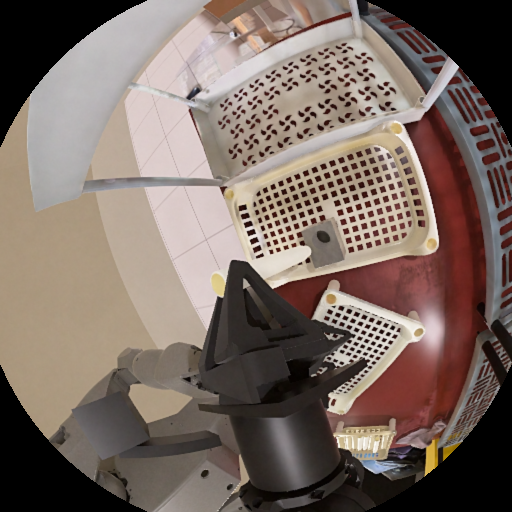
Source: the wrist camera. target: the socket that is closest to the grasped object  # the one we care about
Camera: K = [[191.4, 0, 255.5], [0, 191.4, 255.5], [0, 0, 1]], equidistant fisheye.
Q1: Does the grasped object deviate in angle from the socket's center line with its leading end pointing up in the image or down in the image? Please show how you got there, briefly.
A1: Leading end at x=306, y=251
50 mm back along its center line: x=286, y=259
If it were straight, that would be at x=295, y=263
The difference has a component of 2.5 px up in the image
At about 0.89 px/mm, that's 2.5 / 0.89 = 2.8 mm
Its back end leans asin(2.8 / 50) = 3° that way, so its leading end points down in the image
So: Down

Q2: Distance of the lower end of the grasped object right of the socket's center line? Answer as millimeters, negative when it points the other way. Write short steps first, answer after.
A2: Leading end at x=306, y=251, socket at x=321, y=240
Gap along the axis ≈ 16.4 mm
Pushed straight in, it lands at x=308, y=248
Its miss has a component of 11.6 px left
Scale that way ≈ 0.72 px/mm
Offset = 11.6 / 0.72 = 16.1 mm
So: -16.1

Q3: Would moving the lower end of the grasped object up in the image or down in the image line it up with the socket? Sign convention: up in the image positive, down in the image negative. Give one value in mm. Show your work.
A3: Leading end at x=306, y=251, socket at x=321, y=240
Gap along the axis ≈ 16.4 mm
Pushed straight in, it lands at x=308, y=248
Its miss has a component of 9.8 px down in the image
Scale that way ≈ 0.72 px/mm
Offset = 9.8 / 0.72 = 13.6 mm
So: 13.6

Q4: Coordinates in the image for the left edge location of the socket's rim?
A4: x=311, y=238

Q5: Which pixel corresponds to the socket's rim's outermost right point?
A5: x=330, y=241

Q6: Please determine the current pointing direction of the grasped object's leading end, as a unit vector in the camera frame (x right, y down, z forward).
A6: [0.64, -0.19, 0.74]
